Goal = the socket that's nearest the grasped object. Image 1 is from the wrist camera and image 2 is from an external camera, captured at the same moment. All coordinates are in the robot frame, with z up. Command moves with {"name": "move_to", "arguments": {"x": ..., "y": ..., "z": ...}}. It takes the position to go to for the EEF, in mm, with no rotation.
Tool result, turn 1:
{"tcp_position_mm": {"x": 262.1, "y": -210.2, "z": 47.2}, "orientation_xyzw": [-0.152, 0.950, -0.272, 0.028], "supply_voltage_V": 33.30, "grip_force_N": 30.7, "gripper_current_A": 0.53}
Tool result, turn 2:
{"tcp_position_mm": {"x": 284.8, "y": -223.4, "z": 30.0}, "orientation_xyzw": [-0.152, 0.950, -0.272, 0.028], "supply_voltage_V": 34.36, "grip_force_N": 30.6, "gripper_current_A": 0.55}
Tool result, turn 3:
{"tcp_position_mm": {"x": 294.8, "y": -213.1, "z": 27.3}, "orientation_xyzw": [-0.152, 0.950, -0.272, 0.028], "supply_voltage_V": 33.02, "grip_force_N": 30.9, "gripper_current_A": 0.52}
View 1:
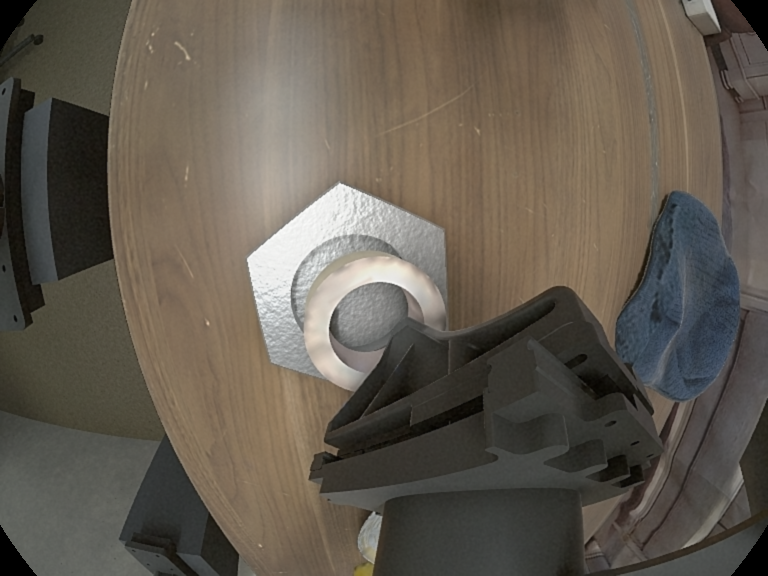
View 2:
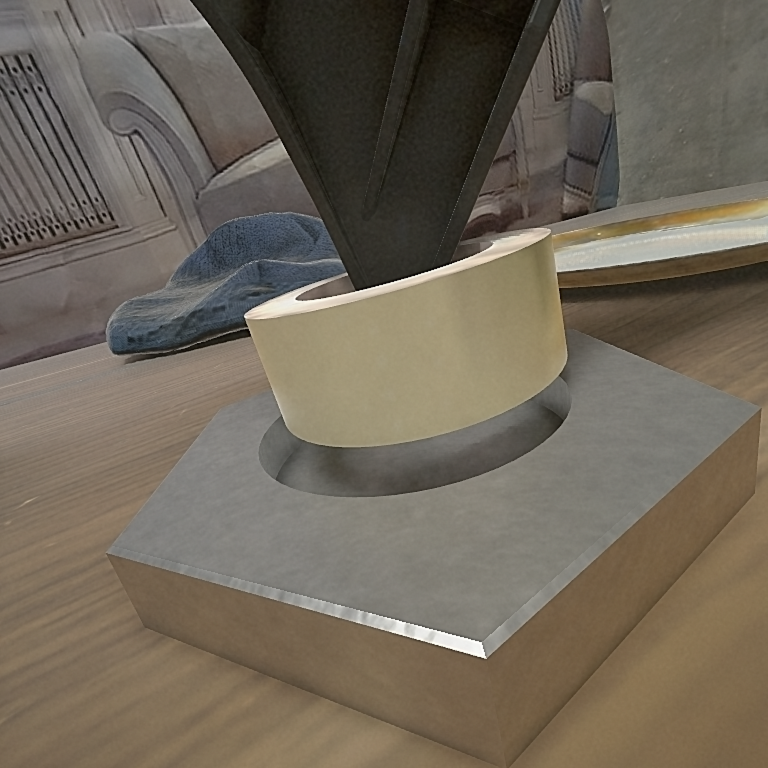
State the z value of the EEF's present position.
27.3 mm

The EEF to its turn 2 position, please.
{"name": "move_to", "arguments": {"x": 284.8, "y": -223.4, "z": 30.0}}
